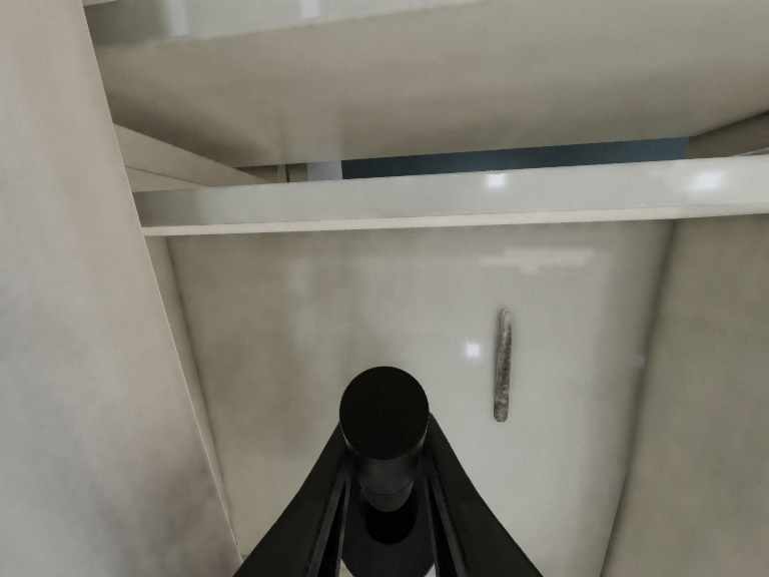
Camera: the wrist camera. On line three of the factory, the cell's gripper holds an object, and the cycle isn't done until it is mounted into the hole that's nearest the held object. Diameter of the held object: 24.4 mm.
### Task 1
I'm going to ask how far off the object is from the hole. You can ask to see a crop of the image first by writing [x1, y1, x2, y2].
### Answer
[300, 307, 570, 577]
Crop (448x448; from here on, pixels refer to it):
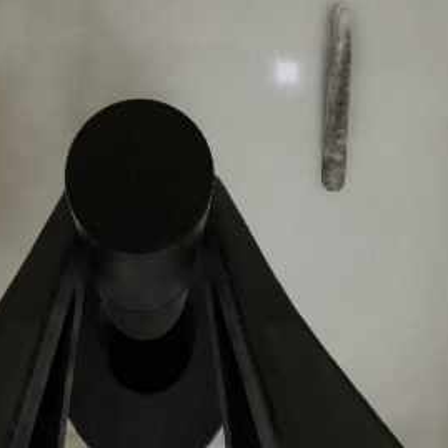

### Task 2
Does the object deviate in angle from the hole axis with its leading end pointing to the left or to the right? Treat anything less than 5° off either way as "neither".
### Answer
neither

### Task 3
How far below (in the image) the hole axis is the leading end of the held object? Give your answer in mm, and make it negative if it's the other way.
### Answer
-7.8

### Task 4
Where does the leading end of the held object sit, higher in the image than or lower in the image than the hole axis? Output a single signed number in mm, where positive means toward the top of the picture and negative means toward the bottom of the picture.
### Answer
7.8

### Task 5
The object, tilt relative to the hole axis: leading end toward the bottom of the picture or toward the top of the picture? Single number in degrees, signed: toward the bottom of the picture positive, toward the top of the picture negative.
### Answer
-2

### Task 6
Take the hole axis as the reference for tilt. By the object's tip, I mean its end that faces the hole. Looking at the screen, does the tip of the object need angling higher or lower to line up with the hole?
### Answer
Lower
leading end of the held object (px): (143, 281)
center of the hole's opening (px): (146, 321)
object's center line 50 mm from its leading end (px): (141, 217)
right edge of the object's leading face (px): (186, 281)
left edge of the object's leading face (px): (100, 281)
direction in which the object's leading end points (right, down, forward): [0.02, 0.77, 0.63]
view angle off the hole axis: 11°

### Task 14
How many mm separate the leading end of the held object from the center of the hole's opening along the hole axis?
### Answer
Hard to tell when looking along the axis: probably 0 to 9 mm. A side view would help.
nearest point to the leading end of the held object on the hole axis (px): (146, 317)
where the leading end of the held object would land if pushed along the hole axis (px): (144, 286)
